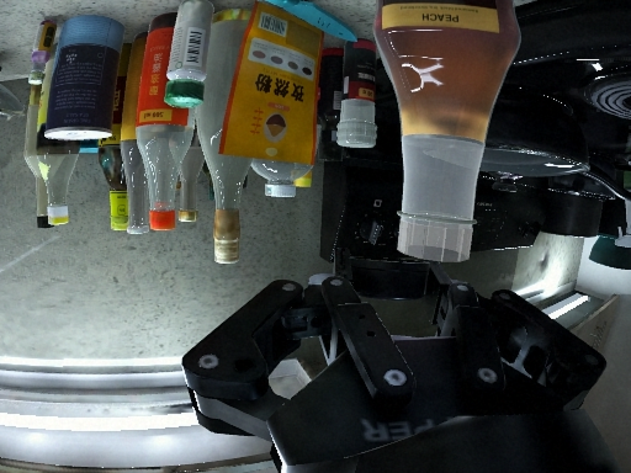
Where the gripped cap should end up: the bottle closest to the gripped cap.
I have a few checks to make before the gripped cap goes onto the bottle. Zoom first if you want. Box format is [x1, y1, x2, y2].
[240, 110, 520, 390]
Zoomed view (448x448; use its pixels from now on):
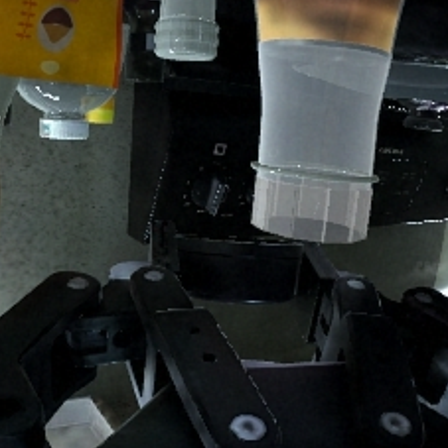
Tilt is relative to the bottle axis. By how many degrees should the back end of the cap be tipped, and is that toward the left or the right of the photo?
3°, toward the left.
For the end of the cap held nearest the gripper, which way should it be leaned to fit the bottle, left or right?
left
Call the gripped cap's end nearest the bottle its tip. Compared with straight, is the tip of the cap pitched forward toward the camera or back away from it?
The tip is pitched back away from the camera.
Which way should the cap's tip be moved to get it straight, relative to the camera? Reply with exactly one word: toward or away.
toward
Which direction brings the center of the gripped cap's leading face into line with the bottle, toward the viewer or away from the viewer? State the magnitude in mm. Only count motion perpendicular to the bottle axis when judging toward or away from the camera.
Unclear from this view: somewhere between 12 mm toward and 0 mm. A closer look or another angle would help.
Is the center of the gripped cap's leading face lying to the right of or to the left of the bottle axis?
Left
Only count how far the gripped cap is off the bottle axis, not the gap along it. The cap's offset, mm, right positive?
-22 mm
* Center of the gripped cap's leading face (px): (237, 238)
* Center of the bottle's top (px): (308, 228)
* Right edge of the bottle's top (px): (365, 234)
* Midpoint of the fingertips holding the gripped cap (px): (227, 251)
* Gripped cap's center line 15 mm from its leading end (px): (233, 286)
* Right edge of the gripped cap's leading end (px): (303, 242)
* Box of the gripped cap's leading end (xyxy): [171, 234, 303, 244]
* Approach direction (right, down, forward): [0.06, -0.98, -0.18]
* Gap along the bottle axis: 6 mm
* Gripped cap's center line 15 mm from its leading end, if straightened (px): (232, 284)
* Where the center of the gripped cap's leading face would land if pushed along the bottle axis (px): (239, 218)
